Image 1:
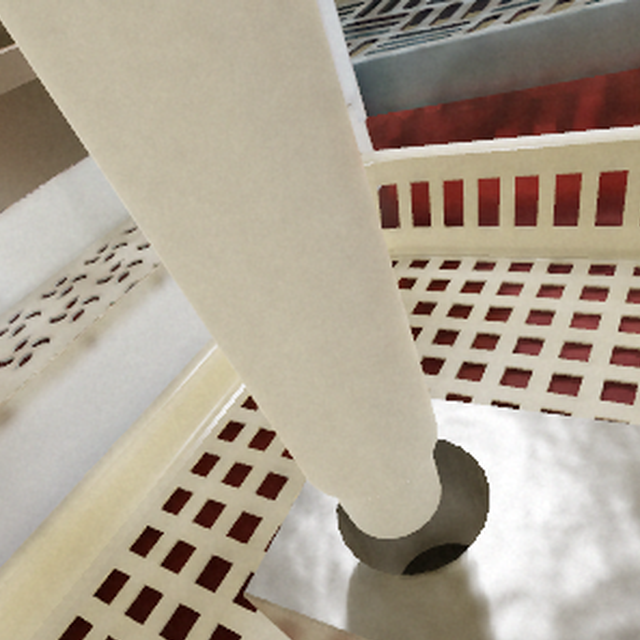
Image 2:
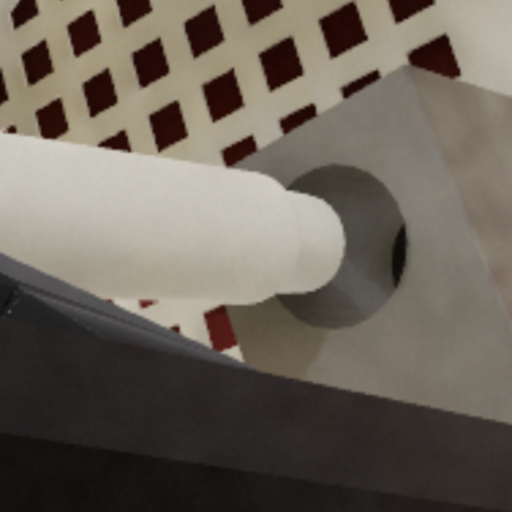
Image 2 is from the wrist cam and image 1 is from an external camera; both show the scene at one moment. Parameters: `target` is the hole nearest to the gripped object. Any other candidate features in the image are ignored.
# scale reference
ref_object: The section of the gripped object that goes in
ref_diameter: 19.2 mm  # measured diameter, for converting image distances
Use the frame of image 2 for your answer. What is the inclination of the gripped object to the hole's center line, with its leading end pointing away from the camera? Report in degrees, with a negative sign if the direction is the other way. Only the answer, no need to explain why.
-1

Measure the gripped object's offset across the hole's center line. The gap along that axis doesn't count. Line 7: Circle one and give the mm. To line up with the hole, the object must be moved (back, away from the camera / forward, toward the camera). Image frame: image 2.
Forward, toward the camera, 2.4 mm

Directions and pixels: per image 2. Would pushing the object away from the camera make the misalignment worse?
Yes
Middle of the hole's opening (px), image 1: (410, 498)
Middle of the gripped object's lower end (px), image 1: (393, 493)
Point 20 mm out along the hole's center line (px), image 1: (378, 419)
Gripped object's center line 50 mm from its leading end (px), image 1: (251, 186)
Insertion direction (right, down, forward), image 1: [0.27, 0.68, 0.68]
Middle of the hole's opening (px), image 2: (332, 246)
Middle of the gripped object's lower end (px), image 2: (302, 243)
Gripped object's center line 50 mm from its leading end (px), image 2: (81, 221)
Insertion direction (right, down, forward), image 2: [0.69, 0.11, 0.72]
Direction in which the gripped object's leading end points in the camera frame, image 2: [0.70, 0.09, 0.71]
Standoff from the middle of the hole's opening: 4.5 mm
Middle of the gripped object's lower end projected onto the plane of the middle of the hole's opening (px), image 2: (318, 245)
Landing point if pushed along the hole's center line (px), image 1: (399, 509)

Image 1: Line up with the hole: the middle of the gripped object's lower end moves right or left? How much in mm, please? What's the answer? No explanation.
Right, 2.3 mm

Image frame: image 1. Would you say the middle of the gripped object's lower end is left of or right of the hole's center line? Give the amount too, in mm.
Left, 2.3 mm

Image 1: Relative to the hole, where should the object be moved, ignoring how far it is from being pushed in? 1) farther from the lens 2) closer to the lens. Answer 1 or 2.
1
